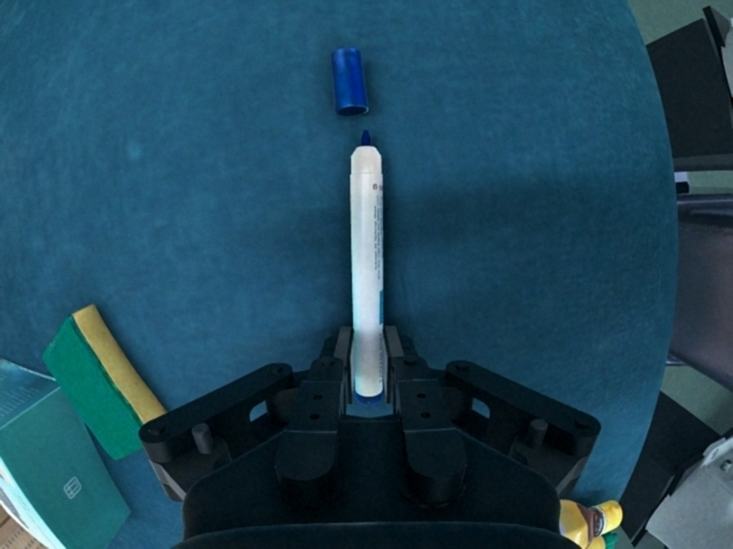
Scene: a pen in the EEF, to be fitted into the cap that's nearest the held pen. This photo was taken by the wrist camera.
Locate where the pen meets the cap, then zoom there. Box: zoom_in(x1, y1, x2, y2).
zoom_in(320, 80, 440, 200)
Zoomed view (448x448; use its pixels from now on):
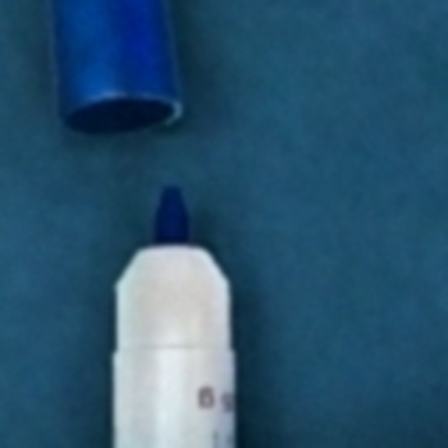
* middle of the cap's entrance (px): [119, 116]
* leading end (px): [171, 188]
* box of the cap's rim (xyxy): [62, 97, 176, 133]
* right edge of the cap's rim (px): [177, 110]
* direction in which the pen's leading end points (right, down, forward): [-0.01, -0.98, -0.21]
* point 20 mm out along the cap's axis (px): [137, 273]
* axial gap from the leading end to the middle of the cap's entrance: 10 mm
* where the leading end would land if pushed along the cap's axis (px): [162, 110]
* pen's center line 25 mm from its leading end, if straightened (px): [194, 391]

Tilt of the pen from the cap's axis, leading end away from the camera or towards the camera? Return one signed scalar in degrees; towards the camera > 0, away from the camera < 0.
1

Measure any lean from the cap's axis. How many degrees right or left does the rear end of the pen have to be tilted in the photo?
5° right.

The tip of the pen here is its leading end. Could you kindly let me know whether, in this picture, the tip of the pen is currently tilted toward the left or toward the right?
The tip is tilted toward the right.
